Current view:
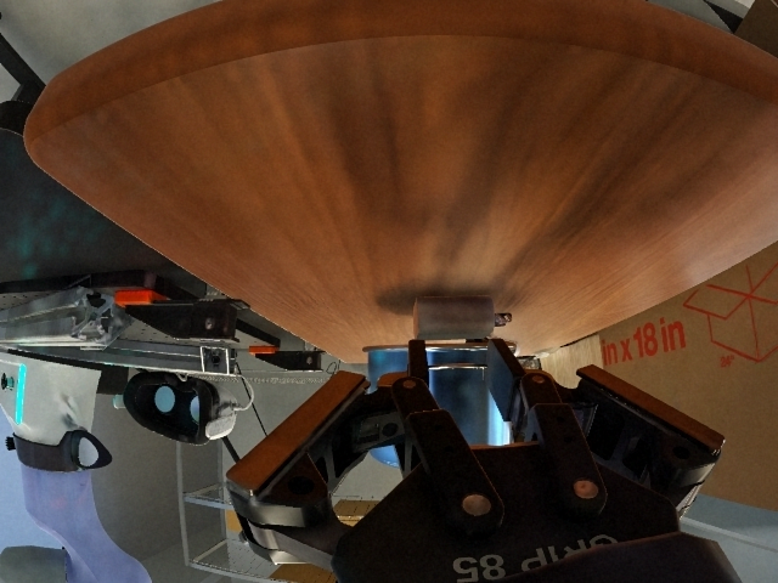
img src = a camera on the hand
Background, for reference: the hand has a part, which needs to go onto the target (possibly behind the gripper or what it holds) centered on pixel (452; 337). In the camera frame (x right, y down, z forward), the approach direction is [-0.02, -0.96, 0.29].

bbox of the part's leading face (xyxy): [362, 342, 516, 349]
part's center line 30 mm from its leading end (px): (439, 394)
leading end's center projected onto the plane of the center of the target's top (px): (438, 337)
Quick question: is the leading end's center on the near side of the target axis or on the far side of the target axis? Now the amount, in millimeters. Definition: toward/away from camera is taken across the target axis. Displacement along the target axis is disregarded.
Hard to tell from this view: somewhere between 9.0 mm to the near side and 11.0 mm to the far side. I'd look again from closer, or from another side.
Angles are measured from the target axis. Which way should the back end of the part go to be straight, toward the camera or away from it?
Toward the camera, by 5.7°.
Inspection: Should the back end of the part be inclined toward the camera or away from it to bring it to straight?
The back end should be inclined 5.7° toward the camera.
